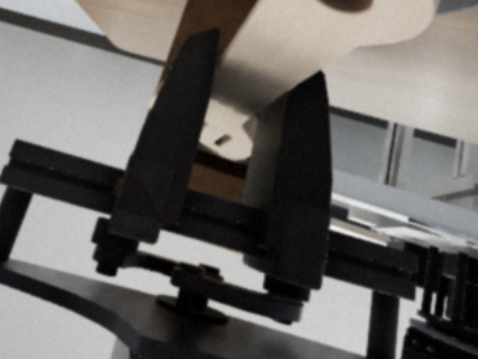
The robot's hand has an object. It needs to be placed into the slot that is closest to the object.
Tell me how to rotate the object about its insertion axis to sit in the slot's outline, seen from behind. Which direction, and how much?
Counterclockwise, 11.1 degrees
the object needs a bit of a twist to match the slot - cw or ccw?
ccw
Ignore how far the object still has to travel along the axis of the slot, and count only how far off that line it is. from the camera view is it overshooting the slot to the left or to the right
to the left
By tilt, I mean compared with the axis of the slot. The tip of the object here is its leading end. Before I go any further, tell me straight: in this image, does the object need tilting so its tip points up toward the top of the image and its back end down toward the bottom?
Yes
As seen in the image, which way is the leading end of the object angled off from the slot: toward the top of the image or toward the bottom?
bottom
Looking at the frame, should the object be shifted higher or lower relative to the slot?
Lower
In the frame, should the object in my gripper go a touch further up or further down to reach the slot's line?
down
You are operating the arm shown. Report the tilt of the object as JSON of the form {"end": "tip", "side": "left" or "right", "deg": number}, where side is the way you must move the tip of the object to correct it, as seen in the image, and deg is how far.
{"end": "tip", "side": "right", "deg": 4.0}
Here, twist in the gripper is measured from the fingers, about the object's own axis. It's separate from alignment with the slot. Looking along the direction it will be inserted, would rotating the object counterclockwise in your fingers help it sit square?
Yes
